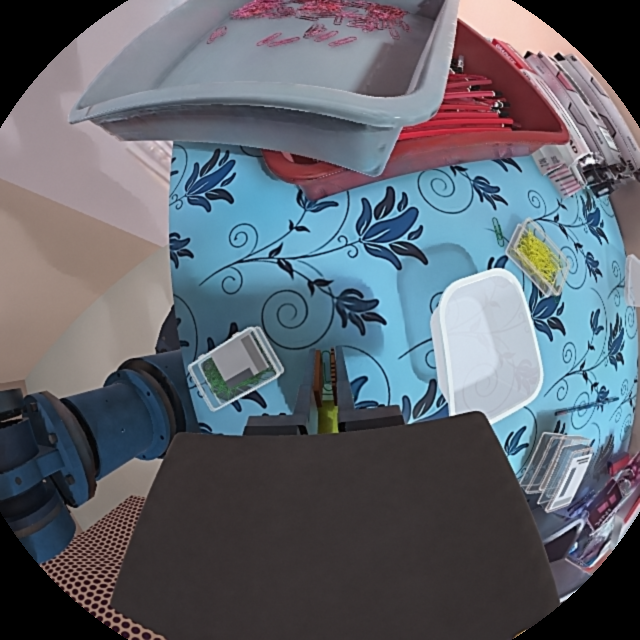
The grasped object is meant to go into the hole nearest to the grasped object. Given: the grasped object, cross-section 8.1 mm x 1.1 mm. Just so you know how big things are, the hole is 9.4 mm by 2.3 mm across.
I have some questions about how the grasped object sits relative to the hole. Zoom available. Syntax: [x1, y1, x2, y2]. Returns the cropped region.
[280, 340, 380, 440]
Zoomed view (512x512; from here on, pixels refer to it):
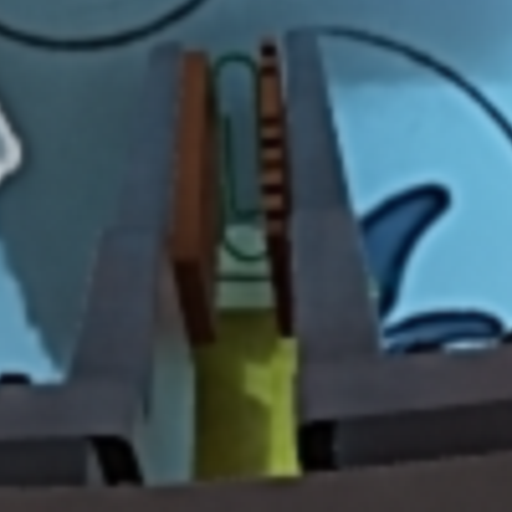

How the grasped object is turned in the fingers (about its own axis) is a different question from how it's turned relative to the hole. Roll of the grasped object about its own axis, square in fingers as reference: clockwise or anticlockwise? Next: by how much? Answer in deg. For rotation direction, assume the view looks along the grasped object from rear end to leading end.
Can't tell exactly from this view: somewhere between 27° clockwise and 12° anticlockwise. A closer look or another angle would help.

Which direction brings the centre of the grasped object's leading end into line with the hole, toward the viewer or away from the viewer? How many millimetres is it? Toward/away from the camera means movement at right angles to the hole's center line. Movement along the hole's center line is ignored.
Hard to tell from this view: probably between 4 mm toward and 7 mm away. A closer look or another angle would help.

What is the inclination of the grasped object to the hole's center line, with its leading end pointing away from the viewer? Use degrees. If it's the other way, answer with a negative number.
8

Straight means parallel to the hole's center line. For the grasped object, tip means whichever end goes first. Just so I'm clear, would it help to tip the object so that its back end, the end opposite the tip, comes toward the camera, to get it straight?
No

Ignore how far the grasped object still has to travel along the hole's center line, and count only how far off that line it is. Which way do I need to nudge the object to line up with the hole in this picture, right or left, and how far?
Left, 2 mm

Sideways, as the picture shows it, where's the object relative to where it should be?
Too far right

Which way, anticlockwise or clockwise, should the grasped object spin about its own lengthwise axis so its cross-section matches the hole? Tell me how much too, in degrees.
Unclear from this view: probably between 24° clockwise and 16° anticlockwise. A closer look or another angle would help.

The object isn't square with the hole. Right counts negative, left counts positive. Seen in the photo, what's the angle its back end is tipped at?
3°

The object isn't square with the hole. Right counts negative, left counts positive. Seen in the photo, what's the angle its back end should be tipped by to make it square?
-3°

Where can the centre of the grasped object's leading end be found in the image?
[250, 263]

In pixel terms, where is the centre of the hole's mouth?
[237, 277]

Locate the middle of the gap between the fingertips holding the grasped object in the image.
[240, 88]

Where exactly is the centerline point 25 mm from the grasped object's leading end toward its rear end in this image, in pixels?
[241, 84]

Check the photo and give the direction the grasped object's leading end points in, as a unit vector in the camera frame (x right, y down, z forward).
[0.06, 0.99, 0.13]

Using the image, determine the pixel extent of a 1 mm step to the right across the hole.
7.6

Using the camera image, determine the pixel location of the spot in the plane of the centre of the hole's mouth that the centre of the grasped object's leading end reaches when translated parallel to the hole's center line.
[250, 273]

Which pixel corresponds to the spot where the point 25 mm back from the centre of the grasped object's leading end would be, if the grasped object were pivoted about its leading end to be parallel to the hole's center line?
[252, 79]

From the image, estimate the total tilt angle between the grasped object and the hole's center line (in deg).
9°
